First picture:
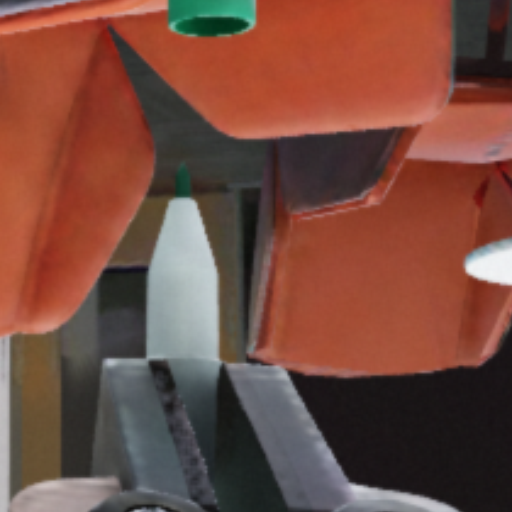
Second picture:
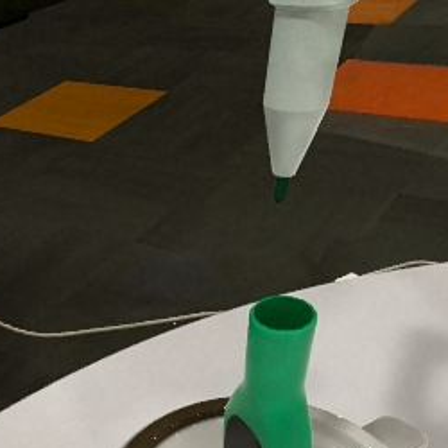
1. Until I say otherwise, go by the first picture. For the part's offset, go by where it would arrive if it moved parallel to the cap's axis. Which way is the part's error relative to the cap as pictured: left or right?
Left
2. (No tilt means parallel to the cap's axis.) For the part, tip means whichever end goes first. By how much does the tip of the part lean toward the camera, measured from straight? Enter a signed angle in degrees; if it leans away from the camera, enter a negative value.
-5°
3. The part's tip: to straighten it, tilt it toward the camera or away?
Toward, by 5°.
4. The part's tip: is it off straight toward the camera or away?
Away, by 5°.
